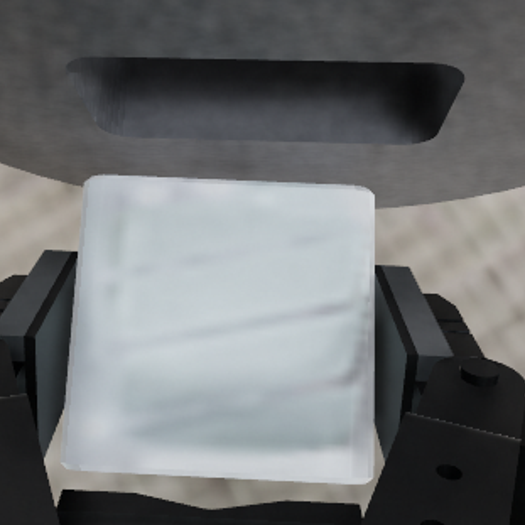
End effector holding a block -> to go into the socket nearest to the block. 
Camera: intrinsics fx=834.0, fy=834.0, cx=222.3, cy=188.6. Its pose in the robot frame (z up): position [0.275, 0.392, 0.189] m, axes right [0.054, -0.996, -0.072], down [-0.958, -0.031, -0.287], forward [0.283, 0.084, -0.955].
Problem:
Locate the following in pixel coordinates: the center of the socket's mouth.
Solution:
(263, 105)
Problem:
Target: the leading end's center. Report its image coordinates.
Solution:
(229, 195)
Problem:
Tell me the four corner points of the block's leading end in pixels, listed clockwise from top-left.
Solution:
(80, 171), (379, 183), (356, 215), (103, 204)
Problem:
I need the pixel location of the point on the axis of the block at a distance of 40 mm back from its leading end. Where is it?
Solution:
(219, 413)
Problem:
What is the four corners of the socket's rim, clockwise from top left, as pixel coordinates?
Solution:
(55, 55), (473, 63), (432, 145), (104, 136)
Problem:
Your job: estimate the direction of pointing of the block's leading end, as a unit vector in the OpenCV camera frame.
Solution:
[0.05, -0.97, 0.23]
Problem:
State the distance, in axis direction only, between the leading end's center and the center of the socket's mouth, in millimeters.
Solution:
6.0 mm
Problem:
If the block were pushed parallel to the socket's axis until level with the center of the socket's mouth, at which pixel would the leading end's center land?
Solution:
(230, 165)
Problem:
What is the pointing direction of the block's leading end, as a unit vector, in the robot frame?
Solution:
[1.00, 0.00, 0.06]
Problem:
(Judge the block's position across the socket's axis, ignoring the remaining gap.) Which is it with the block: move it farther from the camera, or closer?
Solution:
Move it closer to the camera, 30.8 mm.
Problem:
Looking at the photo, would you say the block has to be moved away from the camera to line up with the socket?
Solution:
No
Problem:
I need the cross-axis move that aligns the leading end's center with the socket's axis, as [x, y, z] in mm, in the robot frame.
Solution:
[0.0, -6.9, 30.4]
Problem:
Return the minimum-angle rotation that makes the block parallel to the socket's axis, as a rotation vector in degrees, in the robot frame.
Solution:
[0, 3, 0]
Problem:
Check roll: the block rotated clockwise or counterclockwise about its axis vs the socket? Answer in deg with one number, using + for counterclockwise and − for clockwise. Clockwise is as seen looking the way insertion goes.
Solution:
-4
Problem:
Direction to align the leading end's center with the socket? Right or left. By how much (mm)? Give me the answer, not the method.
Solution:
Right, 5.0 mm
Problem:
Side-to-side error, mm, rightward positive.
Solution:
-5.0 mm
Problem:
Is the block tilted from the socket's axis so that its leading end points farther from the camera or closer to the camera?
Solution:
Closer
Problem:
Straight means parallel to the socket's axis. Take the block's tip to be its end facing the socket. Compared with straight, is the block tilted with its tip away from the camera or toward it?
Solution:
It's tilted with its tip toward the camera.
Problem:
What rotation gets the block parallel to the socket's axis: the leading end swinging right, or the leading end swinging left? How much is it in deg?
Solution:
0 degrees
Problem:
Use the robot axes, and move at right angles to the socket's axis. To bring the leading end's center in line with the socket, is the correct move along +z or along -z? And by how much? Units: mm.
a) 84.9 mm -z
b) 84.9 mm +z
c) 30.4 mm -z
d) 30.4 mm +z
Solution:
d
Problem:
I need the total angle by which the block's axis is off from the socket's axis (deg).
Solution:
3 degrees
